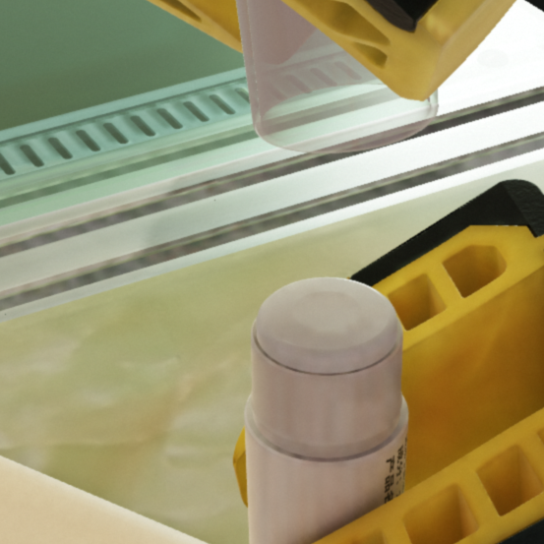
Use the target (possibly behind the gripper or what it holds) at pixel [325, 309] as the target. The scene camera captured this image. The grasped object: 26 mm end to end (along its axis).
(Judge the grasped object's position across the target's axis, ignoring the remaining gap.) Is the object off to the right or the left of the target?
It's off to the right.
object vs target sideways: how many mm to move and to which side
2.9 mm, left
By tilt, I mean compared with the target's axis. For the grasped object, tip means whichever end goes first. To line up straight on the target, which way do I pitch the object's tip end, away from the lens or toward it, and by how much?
Away from the lens, 6°
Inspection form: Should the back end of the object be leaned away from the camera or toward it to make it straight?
The back end should be leaned 6° toward the camera.
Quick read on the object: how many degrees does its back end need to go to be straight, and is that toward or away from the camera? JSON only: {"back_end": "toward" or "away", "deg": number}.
{"back_end": "toward", "deg": 6}
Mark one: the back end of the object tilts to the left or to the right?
left
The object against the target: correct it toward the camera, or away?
toward the camera
